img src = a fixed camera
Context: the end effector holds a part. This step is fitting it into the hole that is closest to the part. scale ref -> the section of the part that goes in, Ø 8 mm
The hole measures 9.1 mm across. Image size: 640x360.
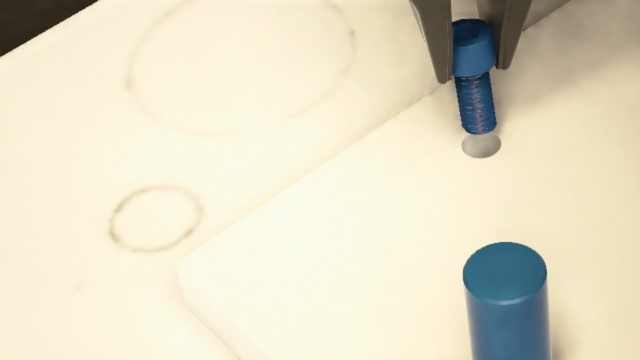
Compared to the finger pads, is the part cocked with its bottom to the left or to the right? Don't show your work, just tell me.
right
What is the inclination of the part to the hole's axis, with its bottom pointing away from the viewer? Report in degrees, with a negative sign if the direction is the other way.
-10
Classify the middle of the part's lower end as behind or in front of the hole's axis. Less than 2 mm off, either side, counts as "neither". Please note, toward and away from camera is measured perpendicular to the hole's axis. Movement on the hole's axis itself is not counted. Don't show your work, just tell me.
neither
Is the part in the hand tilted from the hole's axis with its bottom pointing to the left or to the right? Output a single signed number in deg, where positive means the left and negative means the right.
-3
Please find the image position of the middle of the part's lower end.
[479, 125]
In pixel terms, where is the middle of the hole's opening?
[481, 144]
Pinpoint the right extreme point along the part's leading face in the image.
[497, 122]
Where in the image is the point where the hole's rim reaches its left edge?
[461, 146]
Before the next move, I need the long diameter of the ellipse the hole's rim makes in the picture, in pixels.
39
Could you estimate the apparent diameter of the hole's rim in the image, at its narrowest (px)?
27
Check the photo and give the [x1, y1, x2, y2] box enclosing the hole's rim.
[461, 130, 500, 157]
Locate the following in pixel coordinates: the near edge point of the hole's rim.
[482, 157]
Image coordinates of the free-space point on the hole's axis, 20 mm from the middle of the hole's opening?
[475, 80]
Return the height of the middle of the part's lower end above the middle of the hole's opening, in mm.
6.4
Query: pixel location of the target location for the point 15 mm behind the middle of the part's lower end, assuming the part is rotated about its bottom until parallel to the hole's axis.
[474, 77]
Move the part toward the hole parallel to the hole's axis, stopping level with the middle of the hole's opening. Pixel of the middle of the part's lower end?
[481, 145]
